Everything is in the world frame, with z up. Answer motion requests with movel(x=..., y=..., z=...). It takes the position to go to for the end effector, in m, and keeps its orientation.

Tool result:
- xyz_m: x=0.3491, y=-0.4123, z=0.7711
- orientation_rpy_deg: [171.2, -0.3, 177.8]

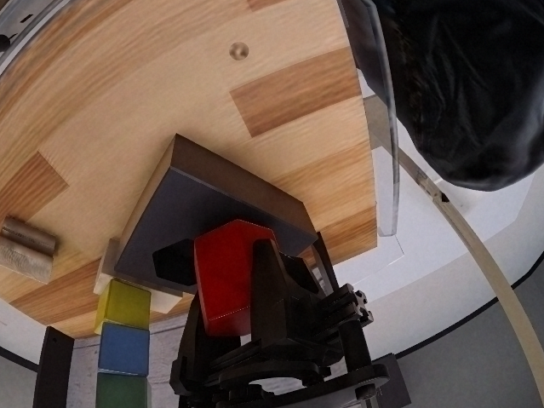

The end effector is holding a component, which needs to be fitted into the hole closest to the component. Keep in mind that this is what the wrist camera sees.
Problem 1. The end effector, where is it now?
x=0.3491, y=-0.4123, z=0.7711
